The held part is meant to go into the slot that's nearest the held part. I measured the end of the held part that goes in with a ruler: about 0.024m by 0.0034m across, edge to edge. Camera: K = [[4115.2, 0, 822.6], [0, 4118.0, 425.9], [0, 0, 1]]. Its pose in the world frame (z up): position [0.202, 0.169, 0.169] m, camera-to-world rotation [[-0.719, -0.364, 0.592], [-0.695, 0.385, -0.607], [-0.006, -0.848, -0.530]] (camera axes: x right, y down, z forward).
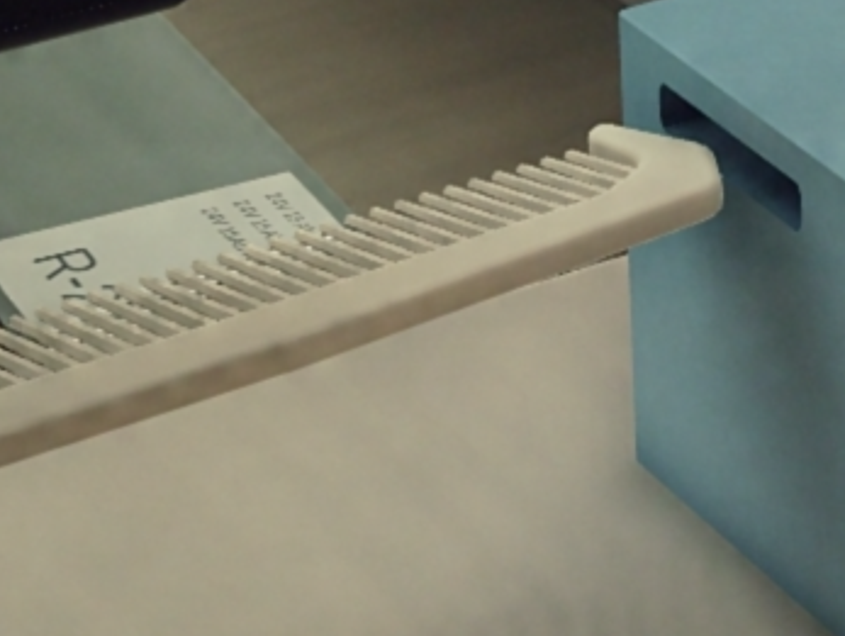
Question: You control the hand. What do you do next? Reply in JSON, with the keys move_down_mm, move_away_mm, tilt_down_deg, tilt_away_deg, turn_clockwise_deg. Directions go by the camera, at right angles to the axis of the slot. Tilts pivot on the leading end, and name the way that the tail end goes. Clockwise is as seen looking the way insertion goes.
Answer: {"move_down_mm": 0.4, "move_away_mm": 0.2, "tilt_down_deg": 0, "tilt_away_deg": 0, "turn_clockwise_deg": 8}
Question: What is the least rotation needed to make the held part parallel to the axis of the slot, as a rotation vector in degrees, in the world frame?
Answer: [0, 0, 0]
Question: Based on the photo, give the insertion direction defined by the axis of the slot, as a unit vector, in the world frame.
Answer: [-0.23, -0.97, 0.00]
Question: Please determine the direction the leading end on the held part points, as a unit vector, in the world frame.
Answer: [-0.23, -0.97, 0.01]
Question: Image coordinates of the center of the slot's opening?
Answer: [728, 156]
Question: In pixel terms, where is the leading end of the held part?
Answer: [707, 158]
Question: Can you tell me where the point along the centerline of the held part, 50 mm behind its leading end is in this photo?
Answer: [228, 306]
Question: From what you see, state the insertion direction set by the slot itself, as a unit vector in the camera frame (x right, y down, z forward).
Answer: [0.84, -0.29, 0.45]
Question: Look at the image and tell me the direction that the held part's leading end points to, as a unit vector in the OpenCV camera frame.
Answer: [0.84, -0.29, 0.45]
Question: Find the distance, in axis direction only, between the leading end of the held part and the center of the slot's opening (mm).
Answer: 2.3 mm
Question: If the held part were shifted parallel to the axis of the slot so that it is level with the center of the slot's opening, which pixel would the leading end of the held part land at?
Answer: [728, 151]
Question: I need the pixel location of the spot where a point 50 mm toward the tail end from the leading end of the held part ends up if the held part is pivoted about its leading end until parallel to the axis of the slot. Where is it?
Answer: [228, 303]
